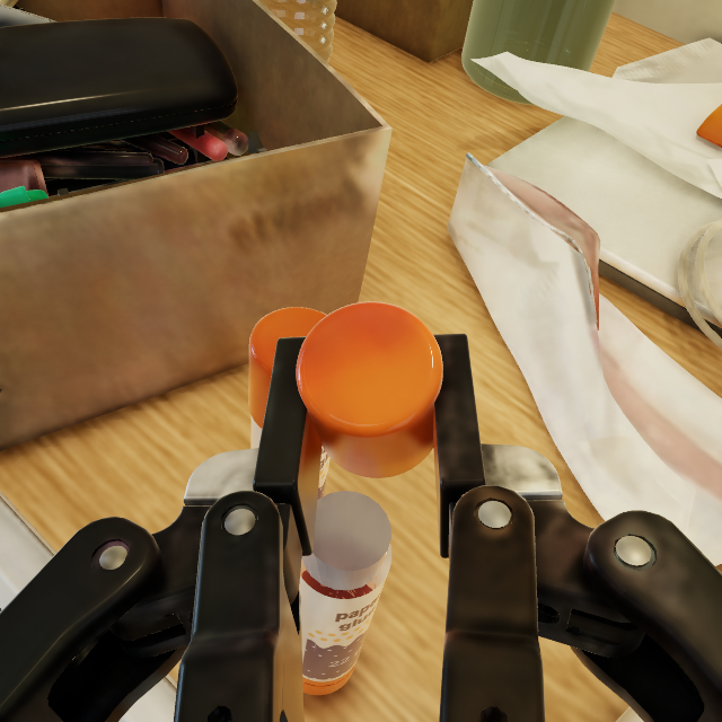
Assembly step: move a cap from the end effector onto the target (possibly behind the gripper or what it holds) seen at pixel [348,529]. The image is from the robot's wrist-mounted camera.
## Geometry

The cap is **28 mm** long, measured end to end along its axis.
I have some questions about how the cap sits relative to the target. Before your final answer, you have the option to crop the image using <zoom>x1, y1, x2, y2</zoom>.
<zoom>90, 300, 490, 700</zoom>
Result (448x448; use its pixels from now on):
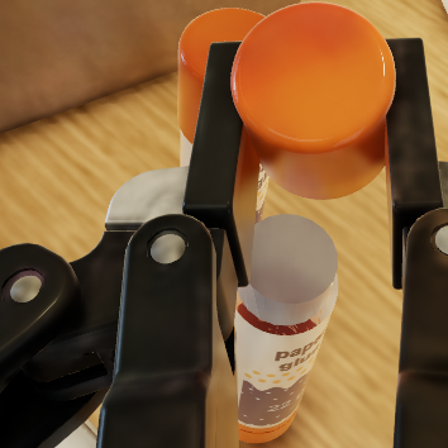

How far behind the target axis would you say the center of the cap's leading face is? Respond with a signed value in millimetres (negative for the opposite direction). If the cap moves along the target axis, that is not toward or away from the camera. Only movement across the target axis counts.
7

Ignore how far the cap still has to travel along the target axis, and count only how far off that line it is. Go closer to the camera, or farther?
Closer.

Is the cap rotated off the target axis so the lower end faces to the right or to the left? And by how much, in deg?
8° right

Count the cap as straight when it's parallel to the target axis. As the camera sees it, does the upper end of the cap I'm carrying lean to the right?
No

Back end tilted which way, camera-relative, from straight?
Toward the camera.
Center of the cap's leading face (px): [323, 131]
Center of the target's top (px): [289, 256]
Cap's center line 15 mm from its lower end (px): [318, 101]
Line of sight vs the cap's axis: 20°
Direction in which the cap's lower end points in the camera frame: [0.08, 0.41, 0.91]
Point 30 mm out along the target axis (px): [306, 180]
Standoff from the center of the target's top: 36 mm
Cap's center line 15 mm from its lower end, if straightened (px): [335, 80]
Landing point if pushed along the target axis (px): [300, 228]
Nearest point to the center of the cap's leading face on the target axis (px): [311, 161]
